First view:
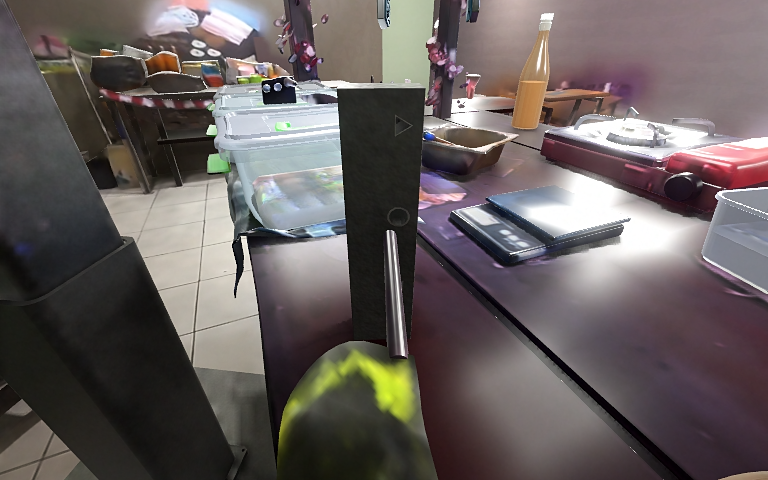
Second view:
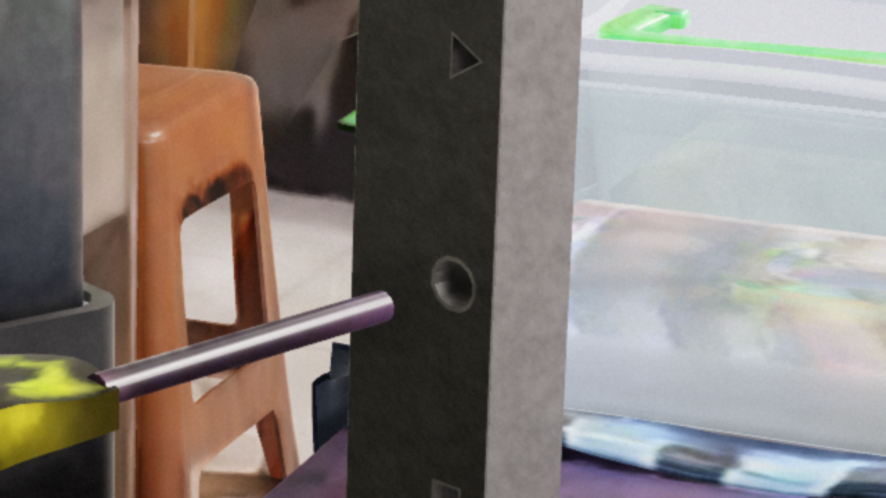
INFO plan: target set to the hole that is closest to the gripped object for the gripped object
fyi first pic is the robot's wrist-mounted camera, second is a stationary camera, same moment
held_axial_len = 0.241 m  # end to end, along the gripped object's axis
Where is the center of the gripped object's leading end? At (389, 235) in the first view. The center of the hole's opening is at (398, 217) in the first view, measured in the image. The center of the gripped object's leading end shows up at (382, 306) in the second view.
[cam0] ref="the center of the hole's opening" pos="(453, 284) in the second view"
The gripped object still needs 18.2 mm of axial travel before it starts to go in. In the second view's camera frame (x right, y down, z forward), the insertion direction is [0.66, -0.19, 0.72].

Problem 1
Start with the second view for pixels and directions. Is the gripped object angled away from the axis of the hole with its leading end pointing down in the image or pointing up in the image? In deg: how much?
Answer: Up, 0.8°

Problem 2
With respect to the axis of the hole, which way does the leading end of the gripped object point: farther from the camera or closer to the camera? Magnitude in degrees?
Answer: Farther, 0.5°

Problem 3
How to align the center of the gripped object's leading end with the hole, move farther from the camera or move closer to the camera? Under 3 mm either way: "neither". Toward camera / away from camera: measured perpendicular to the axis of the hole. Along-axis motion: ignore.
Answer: Closer

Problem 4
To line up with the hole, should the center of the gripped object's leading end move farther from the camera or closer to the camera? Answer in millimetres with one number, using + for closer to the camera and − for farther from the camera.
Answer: 7.4
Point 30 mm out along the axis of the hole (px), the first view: (402, 240)
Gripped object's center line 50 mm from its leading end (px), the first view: (396, 288)
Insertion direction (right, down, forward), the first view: [-0.03, -0.51, 0.86]
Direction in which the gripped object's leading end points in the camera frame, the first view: [-0.05, -0.52, 0.85]
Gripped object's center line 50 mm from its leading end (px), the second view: (238, 353)
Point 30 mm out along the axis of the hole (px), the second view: (370, 309)
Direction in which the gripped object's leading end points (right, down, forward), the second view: [0.65, -0.20, 0.73]
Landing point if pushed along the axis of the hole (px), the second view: (432, 290)
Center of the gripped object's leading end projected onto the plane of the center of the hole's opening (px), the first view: (388, 221)
